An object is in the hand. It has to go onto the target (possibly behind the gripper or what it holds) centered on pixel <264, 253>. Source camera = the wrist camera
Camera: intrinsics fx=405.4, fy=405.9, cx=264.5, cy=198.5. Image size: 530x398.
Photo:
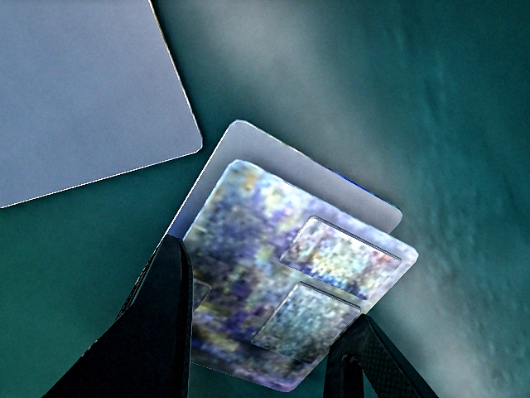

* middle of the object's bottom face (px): (267, 295)
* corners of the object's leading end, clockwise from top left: (234, 153), (422, 251), (289, 391), (121, 337)
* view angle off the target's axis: 37°
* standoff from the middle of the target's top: 13.6 mm
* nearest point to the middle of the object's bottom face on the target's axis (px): (267, 284)
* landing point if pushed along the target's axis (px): (264, 264)
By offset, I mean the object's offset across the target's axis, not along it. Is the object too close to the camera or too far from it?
Too far
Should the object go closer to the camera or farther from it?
Closer
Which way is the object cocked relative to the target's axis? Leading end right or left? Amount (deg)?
left, 1°
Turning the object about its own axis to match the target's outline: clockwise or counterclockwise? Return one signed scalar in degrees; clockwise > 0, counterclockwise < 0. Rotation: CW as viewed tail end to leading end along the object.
0
